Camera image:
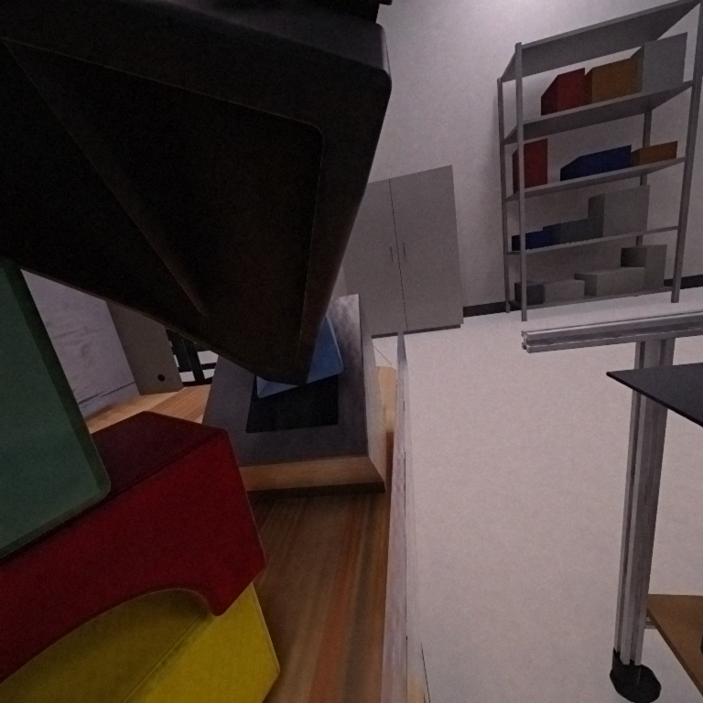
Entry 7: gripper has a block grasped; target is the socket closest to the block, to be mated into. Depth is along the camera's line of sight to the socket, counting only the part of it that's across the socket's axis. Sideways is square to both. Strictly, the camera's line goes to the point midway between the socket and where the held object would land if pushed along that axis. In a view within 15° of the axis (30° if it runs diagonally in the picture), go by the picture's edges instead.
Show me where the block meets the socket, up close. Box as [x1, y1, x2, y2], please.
[210, 270, 420, 480]
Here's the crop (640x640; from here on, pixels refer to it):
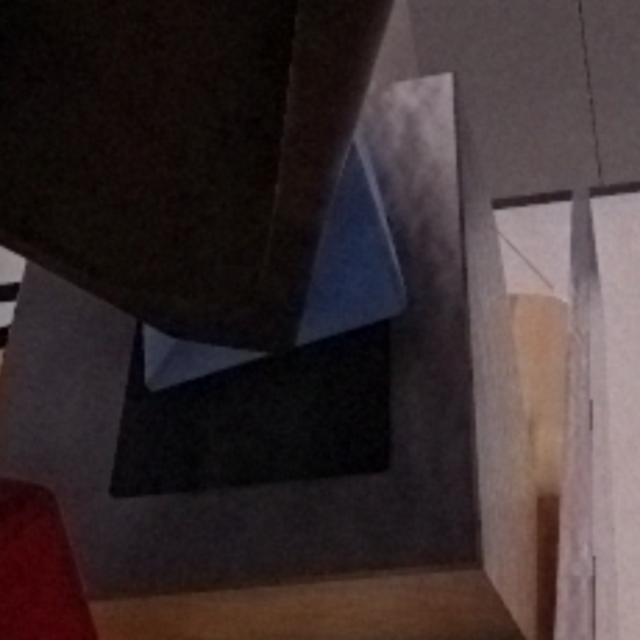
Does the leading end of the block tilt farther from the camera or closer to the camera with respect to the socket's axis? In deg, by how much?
closer, 2°
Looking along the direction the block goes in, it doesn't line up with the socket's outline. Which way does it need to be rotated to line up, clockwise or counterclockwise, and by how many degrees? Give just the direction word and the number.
clockwise 12
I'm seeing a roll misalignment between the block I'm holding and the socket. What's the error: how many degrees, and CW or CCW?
12° CCW
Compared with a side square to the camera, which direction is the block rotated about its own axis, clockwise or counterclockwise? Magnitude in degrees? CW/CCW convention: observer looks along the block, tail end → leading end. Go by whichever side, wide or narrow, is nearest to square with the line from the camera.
clockwise, 16°
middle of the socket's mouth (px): (257, 348)
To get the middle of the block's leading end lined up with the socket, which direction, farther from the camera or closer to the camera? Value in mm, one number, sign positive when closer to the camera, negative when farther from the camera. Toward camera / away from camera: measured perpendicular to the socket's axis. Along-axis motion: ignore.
8.8
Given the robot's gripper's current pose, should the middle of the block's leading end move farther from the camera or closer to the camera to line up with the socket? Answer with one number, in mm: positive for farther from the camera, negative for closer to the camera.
-8.8
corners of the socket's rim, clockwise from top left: (148, 249), (390, 214), (390, 471), (107, 500)
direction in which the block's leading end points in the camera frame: [0.19, 0.58, 0.79]
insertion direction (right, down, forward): [0.20, 0.54, 0.82]
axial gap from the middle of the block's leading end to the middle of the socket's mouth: 3.0 mm
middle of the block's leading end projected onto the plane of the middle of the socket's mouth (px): (272, 259)
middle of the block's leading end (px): (263, 245)
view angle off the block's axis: 42°
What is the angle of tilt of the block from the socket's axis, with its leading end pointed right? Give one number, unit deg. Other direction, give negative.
-2
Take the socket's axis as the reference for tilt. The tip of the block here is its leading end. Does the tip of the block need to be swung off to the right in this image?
Yes.
